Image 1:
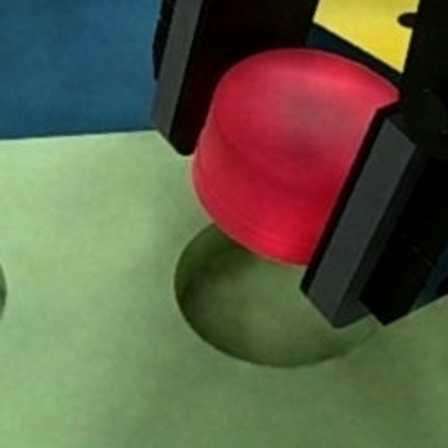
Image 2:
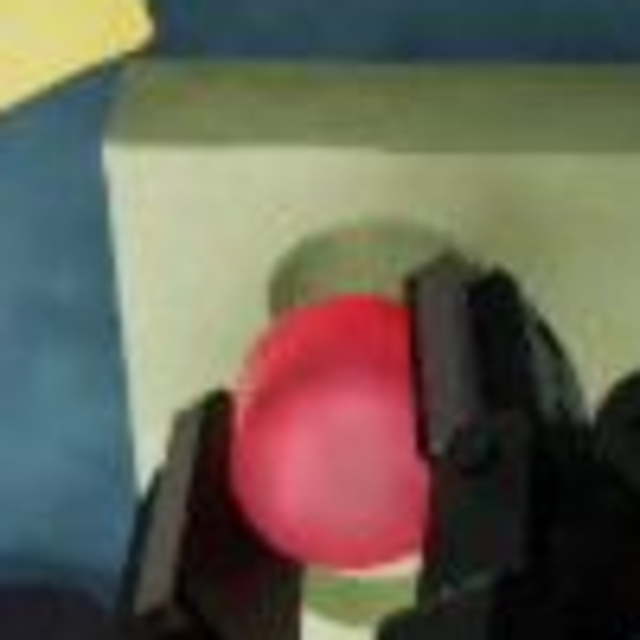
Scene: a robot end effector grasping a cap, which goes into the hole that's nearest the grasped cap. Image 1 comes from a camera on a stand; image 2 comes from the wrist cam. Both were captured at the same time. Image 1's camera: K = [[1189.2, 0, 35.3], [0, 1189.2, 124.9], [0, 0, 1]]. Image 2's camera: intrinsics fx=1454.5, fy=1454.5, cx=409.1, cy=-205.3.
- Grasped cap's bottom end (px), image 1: [293, 187]
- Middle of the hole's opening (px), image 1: [278, 281]
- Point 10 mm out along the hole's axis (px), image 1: [278, 238]
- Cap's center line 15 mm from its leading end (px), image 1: [320, 113]
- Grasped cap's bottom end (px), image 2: [353, 394]
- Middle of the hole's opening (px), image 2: [379, 303]
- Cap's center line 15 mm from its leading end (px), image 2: [353, 473]
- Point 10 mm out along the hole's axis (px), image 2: [378, 360]
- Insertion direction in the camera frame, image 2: [-0.01, -0.47, 0.89]
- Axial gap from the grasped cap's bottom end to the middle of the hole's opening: 18 mm
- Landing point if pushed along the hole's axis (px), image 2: [357, 291]
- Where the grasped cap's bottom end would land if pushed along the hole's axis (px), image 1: [291, 265]
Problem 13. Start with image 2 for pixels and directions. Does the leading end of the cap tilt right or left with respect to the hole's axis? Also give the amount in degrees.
Left, 1.1 degrees
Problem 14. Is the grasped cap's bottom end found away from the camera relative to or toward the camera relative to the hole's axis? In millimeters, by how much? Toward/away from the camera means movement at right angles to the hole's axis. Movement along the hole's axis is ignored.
Toward, 2 mm
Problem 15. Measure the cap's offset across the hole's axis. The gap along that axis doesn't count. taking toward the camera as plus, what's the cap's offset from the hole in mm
+2 mm
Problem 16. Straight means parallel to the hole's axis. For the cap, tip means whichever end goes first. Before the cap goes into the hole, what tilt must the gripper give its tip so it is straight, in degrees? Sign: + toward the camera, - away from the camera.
+13.5°
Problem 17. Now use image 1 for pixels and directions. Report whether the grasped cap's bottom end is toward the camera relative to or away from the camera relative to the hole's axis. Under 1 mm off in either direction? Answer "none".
Away
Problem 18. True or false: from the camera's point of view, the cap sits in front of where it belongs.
False
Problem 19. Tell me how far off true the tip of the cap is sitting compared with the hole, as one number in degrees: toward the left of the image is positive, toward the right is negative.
13.6°
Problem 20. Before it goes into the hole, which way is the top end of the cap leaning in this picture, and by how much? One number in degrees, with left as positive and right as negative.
-13.6°
